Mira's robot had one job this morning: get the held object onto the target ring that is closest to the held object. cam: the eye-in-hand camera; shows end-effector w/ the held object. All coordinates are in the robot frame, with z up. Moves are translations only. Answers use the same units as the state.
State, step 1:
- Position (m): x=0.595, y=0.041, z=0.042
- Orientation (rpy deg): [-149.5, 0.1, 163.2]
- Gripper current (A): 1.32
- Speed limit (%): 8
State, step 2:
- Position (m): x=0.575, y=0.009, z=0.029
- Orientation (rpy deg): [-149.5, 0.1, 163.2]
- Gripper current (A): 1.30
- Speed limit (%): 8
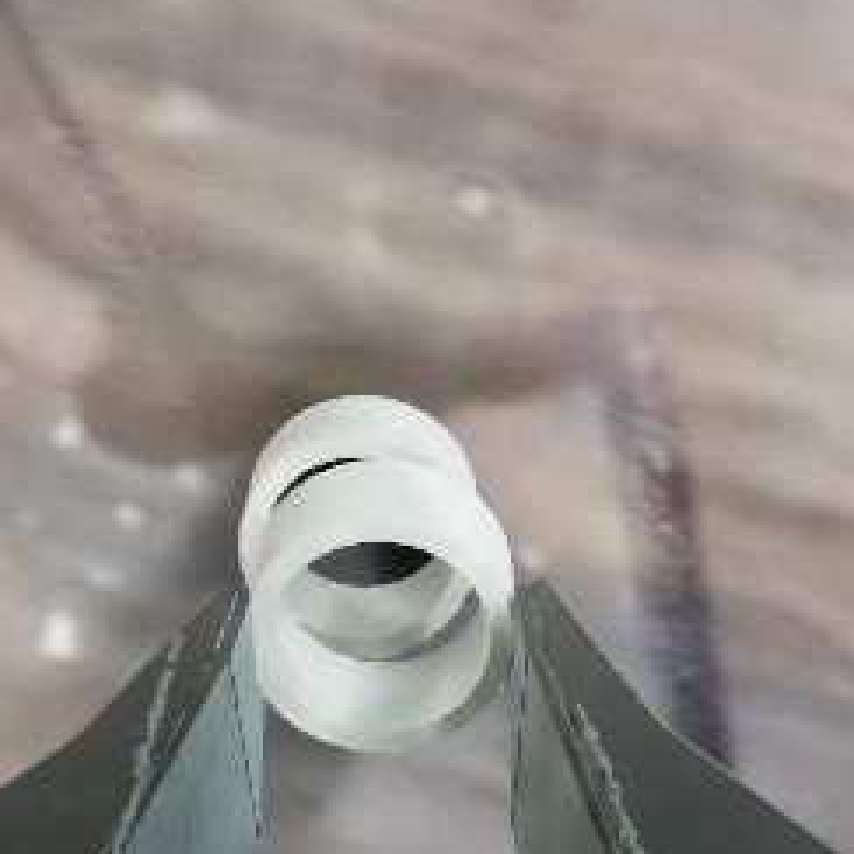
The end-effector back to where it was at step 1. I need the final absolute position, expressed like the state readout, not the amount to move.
x=0.595, y=0.041, z=0.042

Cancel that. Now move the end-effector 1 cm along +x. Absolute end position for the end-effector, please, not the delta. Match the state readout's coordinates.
x=0.585, y=0.009, z=0.029
